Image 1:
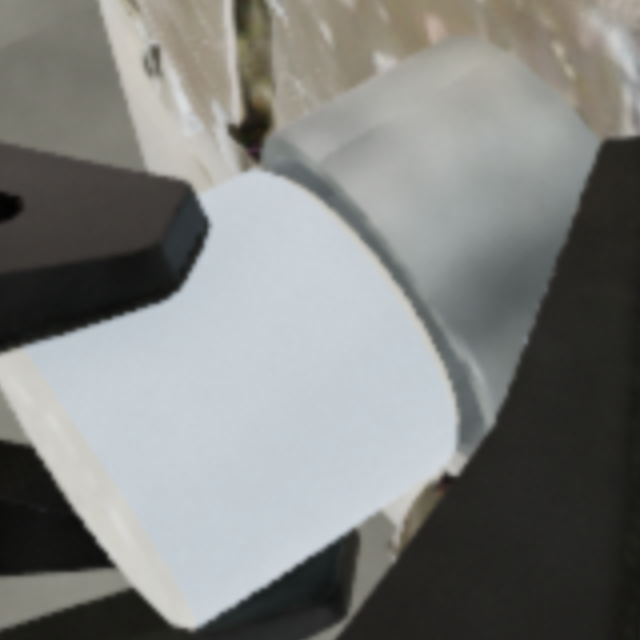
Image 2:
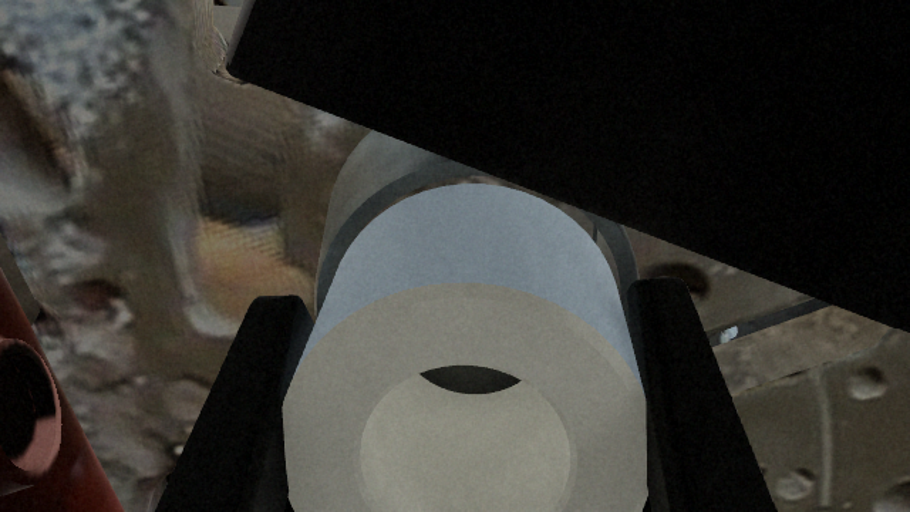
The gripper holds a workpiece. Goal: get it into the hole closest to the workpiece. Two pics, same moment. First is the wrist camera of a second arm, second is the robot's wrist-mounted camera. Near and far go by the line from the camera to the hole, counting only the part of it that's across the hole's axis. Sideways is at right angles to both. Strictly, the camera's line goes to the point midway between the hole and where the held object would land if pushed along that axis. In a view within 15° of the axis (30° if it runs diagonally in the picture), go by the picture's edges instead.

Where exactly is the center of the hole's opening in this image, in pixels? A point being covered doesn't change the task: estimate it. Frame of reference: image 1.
(371, 306)
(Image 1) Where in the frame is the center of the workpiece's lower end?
(347, 316)
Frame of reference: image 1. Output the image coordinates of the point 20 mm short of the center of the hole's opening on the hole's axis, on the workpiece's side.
(202, 406)
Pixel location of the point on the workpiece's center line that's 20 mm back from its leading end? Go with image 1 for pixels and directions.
(179, 414)
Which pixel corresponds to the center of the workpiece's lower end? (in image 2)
(474, 318)
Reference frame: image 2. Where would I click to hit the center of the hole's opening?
(478, 308)
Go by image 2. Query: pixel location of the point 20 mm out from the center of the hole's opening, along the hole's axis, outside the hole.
(487, 404)
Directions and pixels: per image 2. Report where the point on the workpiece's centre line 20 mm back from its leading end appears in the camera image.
(468, 399)
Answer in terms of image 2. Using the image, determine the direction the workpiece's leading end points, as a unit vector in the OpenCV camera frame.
[0.04, -0.35, 0.93]
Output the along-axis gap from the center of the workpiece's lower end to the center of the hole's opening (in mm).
2.7
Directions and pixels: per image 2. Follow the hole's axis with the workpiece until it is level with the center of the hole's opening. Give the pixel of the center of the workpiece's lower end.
(473, 307)
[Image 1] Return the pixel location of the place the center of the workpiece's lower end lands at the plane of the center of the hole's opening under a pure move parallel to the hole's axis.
(370, 302)
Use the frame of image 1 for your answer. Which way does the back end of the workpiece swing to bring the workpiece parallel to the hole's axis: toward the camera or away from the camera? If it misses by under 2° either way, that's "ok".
away
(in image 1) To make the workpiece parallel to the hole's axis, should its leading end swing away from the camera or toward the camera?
toward
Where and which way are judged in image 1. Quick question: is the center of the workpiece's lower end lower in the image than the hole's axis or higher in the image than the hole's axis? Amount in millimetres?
0.4 mm higher
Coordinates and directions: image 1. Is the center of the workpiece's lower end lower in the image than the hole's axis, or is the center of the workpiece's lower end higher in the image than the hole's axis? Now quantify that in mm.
0.4 mm higher
